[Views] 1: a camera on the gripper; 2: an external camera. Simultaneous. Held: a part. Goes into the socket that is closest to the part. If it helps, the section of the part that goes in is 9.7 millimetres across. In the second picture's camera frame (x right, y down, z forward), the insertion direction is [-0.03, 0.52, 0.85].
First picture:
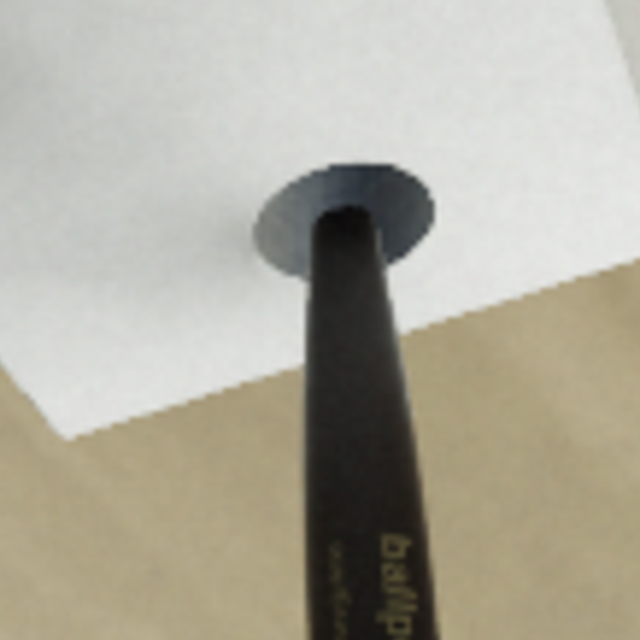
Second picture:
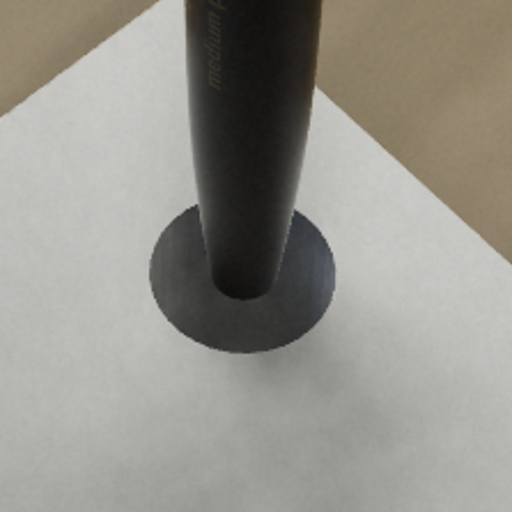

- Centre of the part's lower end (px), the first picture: (342, 228)
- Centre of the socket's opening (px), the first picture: (343, 223)
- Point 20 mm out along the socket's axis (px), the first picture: (354, 443)
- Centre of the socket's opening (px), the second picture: (242, 273)
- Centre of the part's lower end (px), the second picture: (244, 271)
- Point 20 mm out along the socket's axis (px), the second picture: (251, 131)
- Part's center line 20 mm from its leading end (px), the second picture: (249, 125)
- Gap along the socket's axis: 0 mm
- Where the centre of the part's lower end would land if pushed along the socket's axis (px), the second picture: (243, 274)
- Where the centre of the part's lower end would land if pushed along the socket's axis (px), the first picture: (342, 224)
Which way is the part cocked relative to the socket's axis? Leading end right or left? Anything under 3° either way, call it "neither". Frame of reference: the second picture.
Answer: neither
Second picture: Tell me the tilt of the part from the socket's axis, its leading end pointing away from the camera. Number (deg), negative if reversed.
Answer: -0.8
